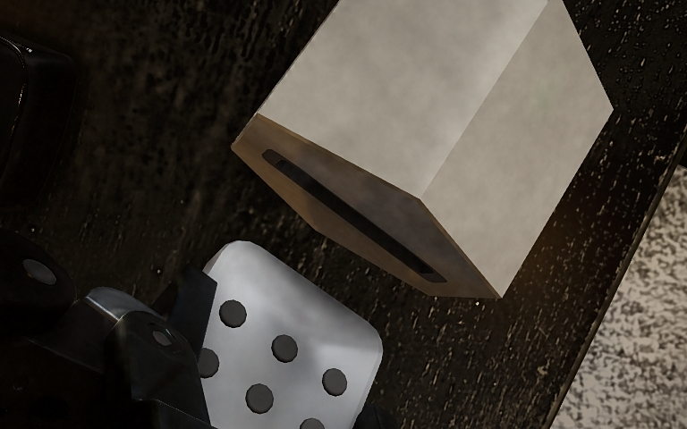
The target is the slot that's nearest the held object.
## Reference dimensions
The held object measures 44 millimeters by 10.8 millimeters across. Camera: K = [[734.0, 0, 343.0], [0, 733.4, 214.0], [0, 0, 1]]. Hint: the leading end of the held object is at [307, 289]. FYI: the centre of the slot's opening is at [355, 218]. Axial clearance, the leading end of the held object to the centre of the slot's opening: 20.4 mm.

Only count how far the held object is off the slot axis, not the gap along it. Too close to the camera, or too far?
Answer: Too close.

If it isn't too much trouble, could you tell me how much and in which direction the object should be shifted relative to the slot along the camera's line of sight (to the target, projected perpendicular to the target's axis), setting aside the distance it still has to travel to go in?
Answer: 1.9 mm away from the camera

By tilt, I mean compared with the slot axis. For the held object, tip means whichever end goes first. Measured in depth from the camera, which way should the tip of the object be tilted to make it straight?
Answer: Toward the camera

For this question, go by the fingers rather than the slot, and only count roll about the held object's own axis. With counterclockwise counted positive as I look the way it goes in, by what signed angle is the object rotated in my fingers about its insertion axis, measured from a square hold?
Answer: 4°

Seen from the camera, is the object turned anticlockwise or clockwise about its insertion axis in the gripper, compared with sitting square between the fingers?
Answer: Anticlockwise

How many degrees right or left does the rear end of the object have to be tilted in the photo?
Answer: 6° left.

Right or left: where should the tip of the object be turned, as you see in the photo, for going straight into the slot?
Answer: right

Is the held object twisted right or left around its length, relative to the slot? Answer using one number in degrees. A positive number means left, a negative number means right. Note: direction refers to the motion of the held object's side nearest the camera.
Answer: -1

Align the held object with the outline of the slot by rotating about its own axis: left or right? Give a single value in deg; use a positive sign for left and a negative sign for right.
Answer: 1

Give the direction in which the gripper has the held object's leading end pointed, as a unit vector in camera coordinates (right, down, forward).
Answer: [0.36, -0.71, 0.61]

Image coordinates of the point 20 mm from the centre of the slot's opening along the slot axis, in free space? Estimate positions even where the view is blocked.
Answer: [308, 289]

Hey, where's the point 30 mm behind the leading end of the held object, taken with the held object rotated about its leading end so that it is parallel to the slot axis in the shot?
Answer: [230, 404]

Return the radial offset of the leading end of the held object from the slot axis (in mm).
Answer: 1.9 mm
